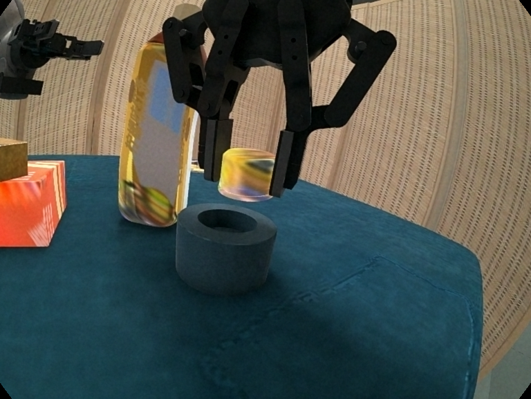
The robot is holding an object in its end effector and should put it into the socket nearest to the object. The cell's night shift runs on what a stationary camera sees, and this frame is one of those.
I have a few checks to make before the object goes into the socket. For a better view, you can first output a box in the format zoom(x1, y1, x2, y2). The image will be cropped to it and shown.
zoom(160, 110, 330, 280)
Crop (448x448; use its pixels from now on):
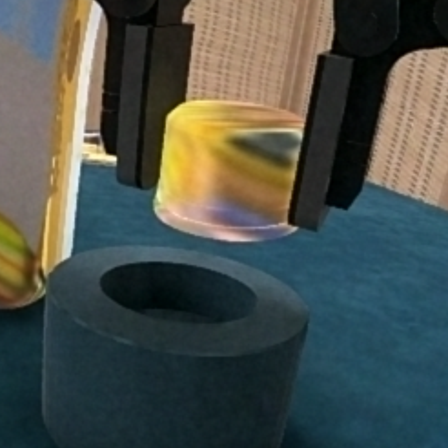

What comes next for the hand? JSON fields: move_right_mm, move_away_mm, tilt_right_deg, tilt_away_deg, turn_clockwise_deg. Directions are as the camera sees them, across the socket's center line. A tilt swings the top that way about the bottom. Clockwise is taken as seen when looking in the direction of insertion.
{"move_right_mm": -8.6, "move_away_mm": 0.2, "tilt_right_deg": 3, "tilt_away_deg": 9, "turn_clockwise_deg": 0}

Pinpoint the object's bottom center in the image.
(227, 211)

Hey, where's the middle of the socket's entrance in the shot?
(179, 289)

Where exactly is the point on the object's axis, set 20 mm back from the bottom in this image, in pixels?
(238, 130)

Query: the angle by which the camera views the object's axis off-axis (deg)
68 degrees

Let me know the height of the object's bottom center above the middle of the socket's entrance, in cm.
2.14 cm

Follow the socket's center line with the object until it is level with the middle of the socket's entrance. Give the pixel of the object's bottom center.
(213, 294)
